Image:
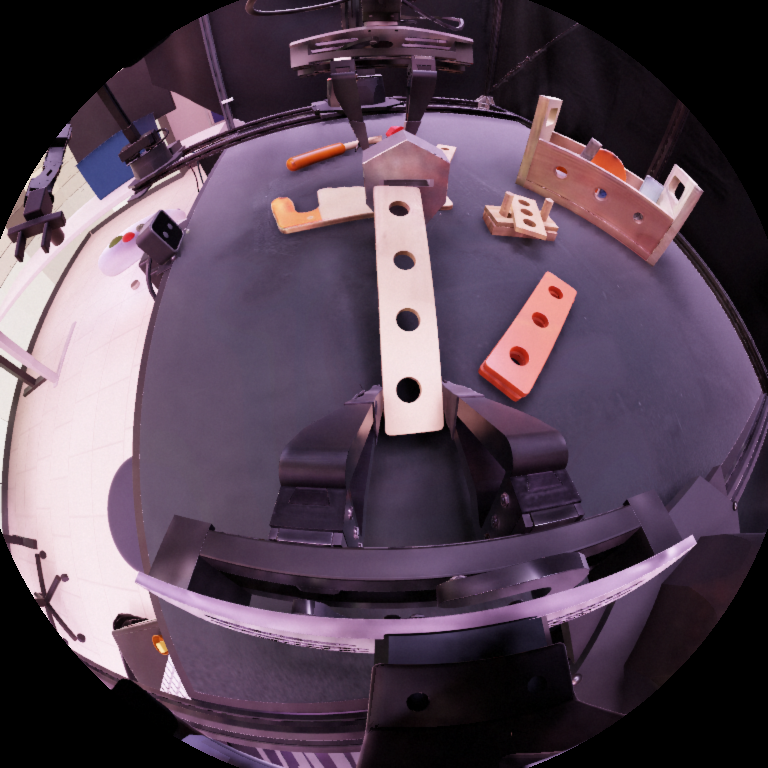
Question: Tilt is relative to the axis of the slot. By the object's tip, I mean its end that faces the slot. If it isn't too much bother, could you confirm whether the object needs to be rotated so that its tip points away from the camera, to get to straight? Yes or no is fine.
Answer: Yes
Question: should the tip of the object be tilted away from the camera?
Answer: yes
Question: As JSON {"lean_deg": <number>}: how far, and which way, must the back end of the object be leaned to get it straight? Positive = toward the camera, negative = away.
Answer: {"lean_deg": 19}
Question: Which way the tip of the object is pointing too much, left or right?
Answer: It points too much to the right.
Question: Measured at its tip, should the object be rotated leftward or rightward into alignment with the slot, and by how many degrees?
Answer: Leftward, 4°
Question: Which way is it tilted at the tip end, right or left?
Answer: right
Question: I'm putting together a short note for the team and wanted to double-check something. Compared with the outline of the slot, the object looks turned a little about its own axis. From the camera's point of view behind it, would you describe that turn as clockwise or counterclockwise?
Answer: Clockwise
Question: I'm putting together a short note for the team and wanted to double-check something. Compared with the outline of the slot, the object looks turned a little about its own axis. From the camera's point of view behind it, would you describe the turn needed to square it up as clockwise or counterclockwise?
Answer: Counterclockwise
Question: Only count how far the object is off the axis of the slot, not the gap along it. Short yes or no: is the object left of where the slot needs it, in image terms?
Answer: Yes
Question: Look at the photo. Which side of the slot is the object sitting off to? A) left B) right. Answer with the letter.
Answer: A
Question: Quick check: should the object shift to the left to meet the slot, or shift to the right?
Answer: It should shift to the right.
